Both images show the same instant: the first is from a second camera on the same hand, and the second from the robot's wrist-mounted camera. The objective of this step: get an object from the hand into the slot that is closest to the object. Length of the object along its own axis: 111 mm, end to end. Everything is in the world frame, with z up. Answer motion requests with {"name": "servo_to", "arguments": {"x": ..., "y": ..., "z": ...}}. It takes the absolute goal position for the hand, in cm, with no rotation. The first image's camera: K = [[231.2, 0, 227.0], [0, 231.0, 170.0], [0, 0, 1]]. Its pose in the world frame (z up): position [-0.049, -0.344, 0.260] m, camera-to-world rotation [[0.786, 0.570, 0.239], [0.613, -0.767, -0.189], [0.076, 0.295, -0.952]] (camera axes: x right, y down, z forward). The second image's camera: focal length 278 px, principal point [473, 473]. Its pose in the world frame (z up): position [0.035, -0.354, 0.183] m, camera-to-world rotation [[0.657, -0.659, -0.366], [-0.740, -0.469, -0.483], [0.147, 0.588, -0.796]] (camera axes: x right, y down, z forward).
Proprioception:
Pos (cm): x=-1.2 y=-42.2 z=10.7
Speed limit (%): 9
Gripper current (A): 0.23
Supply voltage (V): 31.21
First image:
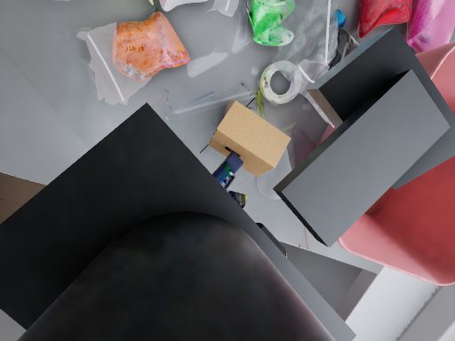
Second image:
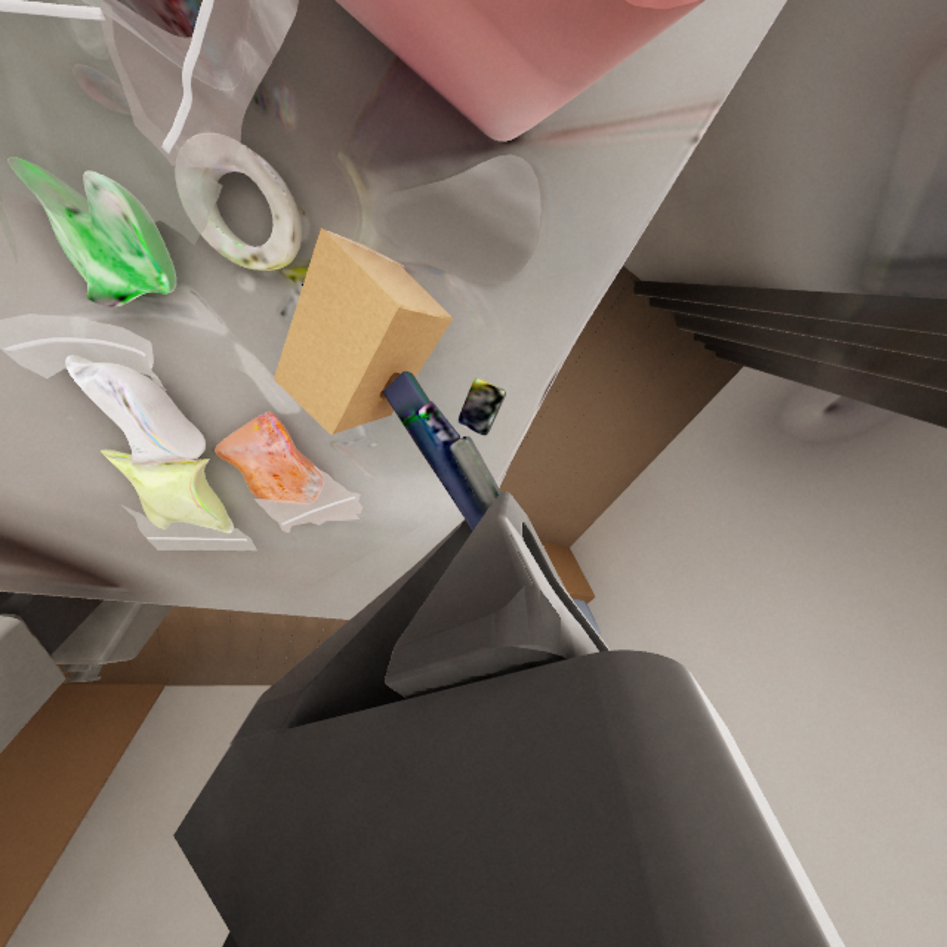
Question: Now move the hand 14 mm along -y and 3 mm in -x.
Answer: {"name": "servo_to", "arguments": {"x": -1.5, "y": -43.6, "z": 10.7}}
